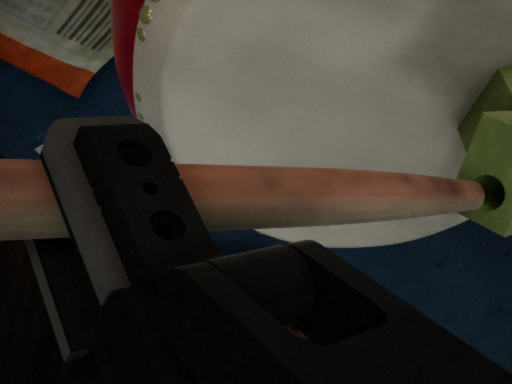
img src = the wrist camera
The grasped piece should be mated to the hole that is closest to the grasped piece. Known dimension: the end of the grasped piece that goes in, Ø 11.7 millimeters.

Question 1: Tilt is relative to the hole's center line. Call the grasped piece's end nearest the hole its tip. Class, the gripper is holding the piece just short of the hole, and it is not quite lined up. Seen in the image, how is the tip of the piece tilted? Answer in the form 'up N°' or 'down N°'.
down 8.9°
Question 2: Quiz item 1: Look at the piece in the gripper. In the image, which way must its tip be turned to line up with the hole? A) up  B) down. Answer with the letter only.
A
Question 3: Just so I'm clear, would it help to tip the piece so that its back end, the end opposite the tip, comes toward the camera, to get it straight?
Yes
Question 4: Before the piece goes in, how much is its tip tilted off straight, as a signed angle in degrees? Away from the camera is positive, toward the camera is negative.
-9.1°
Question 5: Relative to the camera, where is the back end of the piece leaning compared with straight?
Away from the camera
